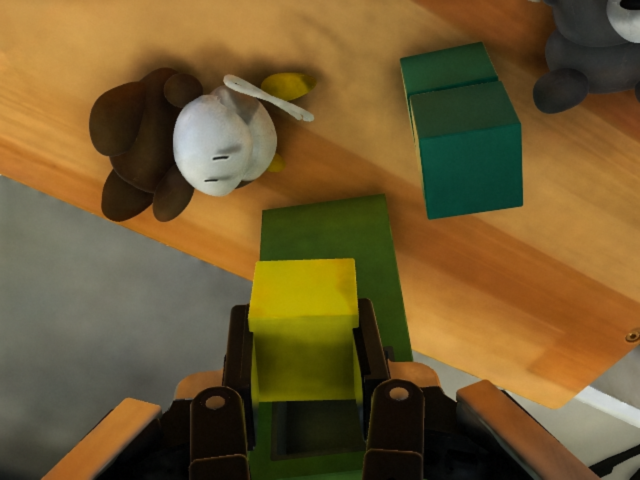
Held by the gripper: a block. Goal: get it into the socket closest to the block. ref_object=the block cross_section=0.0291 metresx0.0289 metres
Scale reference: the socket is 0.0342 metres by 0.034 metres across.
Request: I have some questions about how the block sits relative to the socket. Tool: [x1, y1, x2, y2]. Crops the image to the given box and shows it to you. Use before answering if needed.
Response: [120, 170, 430, 480]
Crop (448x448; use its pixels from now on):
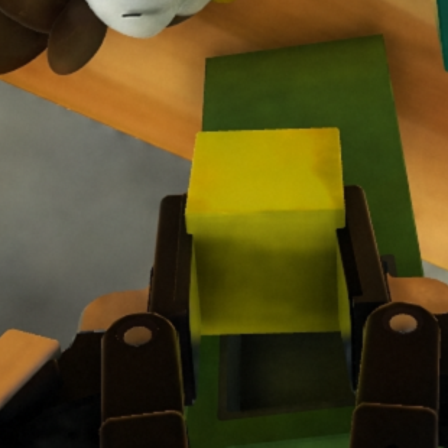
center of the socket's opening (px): (311,332)
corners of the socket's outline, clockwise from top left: (229,279), (387,260), (405,392), (226,413)
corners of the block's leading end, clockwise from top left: (207,245), (340,241), (346,332), (197,336)

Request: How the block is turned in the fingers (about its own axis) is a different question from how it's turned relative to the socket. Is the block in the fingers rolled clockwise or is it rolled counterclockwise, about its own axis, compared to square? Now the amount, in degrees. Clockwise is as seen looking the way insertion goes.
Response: 1° clockwise
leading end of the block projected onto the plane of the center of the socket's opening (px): (276,302)

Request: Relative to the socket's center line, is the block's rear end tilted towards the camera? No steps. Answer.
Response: no

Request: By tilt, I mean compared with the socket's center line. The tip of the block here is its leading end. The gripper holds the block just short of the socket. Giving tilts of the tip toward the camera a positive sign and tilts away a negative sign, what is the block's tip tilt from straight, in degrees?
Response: +7°
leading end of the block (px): (272,286)

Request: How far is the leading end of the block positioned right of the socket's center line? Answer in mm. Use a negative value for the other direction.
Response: -5.6

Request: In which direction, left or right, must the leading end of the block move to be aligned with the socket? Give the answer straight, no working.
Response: right
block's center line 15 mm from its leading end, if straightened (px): (261,235)

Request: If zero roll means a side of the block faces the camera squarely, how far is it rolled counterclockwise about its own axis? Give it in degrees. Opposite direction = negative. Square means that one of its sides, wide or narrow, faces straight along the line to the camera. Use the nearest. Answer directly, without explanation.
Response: -3
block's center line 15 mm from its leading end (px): (269,227)

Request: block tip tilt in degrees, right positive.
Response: -8

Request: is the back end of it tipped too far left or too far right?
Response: right

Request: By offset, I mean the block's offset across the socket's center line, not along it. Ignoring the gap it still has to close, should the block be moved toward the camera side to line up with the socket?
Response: Yes
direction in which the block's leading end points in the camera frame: [0.04, 0.87, 0.50]
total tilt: 10°
